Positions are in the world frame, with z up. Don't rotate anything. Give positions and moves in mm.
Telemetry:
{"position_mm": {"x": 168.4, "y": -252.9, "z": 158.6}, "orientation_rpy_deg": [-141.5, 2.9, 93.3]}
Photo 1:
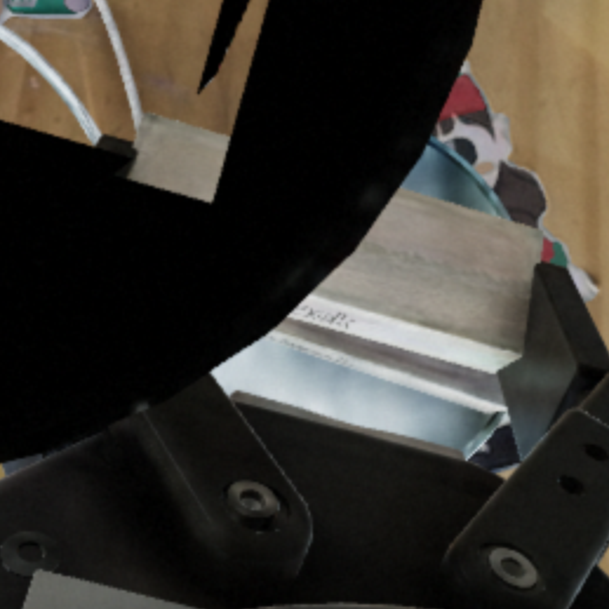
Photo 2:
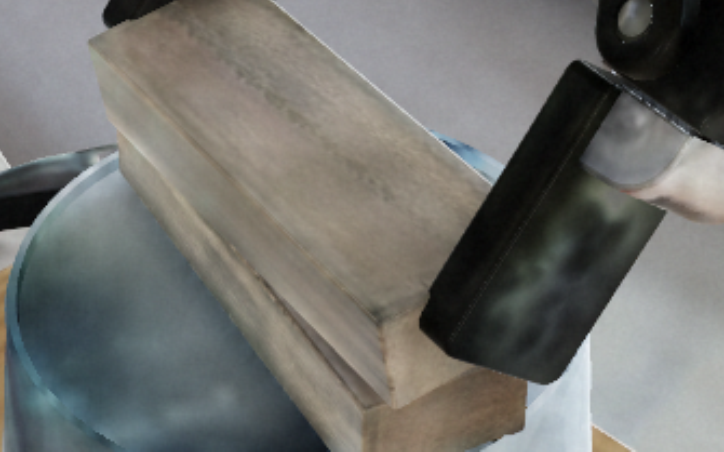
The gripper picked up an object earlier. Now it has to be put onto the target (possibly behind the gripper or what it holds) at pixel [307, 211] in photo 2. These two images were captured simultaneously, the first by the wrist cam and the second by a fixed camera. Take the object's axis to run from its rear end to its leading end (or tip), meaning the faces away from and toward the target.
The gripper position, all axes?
{"x": 168.4, "y": -252.9, "z": 158.6}
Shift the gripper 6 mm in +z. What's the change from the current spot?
{"x": 0.0, "y": 0.0, "z": 6.0}
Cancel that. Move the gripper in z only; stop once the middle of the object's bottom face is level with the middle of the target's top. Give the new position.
{"x": 168.4, "y": -252.9, "z": 152.9}
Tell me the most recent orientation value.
[-141.5, 2.9, 93.3]
